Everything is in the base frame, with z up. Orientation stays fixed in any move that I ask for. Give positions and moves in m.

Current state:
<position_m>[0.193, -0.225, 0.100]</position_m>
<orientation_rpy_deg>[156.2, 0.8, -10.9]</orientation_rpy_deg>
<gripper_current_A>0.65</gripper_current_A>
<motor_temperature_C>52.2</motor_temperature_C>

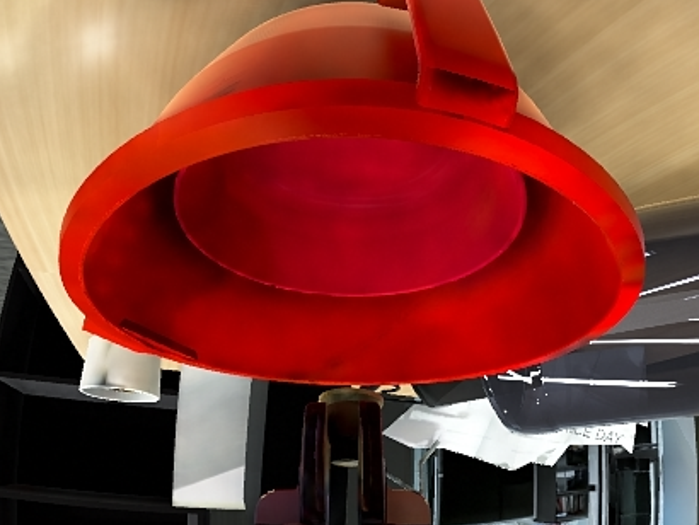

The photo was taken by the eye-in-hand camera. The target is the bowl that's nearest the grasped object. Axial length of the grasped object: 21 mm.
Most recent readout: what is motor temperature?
52.2 C
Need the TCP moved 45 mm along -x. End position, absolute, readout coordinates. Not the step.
[0.148, -0.225, 0.100]
